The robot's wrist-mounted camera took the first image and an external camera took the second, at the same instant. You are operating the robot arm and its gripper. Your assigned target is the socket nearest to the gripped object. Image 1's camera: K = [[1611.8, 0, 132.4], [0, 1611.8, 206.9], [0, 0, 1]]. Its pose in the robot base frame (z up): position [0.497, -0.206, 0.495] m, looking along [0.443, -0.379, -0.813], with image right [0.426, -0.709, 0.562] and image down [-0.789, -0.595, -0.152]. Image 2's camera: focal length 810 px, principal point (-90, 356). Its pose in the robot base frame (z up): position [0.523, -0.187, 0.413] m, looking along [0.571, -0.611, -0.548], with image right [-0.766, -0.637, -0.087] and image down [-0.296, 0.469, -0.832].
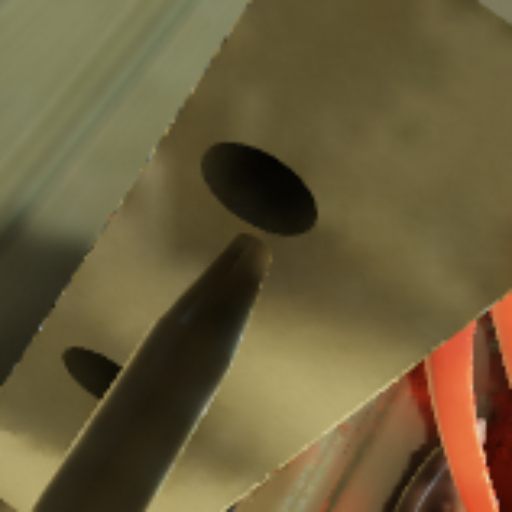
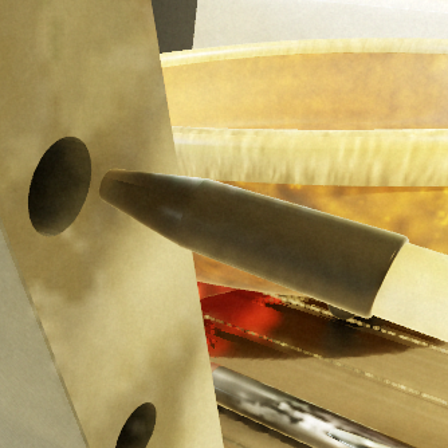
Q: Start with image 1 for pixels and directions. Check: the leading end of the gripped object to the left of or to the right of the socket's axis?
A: Right
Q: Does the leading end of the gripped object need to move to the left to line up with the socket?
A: Yes
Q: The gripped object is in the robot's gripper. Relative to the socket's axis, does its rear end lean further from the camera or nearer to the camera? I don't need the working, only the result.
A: Further
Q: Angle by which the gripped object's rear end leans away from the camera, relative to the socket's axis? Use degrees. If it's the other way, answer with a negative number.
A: +8
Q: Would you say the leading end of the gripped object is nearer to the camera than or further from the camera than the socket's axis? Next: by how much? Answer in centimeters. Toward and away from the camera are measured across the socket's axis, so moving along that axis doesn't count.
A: 0.0 cm
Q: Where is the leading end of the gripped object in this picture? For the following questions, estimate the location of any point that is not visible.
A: (255, 244)
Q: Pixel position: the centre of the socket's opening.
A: (258, 189)
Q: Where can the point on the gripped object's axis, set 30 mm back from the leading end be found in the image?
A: (93, 503)
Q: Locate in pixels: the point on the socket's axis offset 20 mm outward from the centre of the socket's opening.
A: (156, 341)
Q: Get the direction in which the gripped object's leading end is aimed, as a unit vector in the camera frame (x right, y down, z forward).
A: [0.52, -0.77, 0.37]
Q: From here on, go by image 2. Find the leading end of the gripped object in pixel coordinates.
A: (106, 183)
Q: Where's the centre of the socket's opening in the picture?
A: (60, 187)
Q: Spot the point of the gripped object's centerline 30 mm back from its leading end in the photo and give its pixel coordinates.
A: (350, 266)
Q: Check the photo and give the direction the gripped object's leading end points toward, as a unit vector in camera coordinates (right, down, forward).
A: [-0.74, -0.41, 0.53]
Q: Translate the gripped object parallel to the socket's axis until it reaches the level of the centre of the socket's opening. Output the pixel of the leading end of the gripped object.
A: (73, 175)
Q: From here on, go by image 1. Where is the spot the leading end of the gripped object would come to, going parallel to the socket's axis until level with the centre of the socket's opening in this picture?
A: (279, 206)
